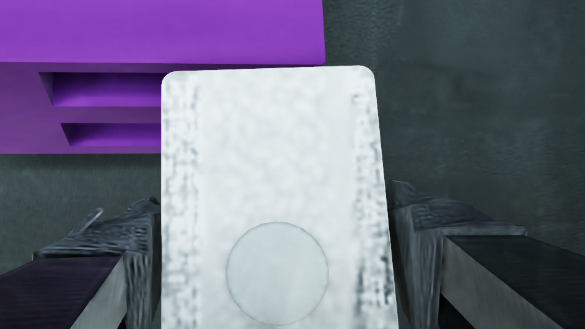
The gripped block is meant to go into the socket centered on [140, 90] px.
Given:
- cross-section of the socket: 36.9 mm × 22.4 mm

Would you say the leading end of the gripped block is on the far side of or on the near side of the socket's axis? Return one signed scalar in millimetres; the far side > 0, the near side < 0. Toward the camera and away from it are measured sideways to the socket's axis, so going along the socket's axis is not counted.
-13.4
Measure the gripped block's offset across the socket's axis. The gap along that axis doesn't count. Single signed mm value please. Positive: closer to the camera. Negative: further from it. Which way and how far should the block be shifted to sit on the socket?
-13.4
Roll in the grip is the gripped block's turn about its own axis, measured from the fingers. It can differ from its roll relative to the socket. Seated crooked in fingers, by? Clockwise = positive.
-1.5°
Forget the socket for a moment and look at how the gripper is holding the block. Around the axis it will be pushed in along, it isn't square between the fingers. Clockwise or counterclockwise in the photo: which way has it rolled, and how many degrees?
counterclockwise, 1.5 degrees
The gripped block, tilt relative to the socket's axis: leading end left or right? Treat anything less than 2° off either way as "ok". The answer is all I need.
ok
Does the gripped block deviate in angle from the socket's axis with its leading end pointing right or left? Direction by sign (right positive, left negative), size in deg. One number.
0.1
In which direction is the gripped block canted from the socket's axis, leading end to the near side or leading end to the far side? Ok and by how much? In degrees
far side, 5.2°
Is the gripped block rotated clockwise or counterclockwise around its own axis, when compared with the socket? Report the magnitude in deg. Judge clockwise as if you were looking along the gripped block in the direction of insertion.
counterclockwise, 6.6°
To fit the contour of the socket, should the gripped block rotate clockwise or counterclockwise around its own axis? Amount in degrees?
clockwise, 6.6°
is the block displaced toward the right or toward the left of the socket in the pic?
toward the right
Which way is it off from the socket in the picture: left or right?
Right
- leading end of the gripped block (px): [266, 92]
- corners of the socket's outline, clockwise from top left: [37, 71], [238, 73], [229, 106], [52, 106]
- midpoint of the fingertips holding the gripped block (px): [271, 207]
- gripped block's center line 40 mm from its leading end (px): [275, 315]
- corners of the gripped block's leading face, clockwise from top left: [162, 71], [371, 64], [357, 110], [175, 116]
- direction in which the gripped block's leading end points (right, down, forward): [-0.03, -0.93, 0.36]
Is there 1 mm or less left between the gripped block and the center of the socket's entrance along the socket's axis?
no
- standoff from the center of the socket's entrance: 4.7 mm
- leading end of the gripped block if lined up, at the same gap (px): [140, 113]
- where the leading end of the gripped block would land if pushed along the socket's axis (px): [266, 67]
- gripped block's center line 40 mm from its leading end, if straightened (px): [274, 317]
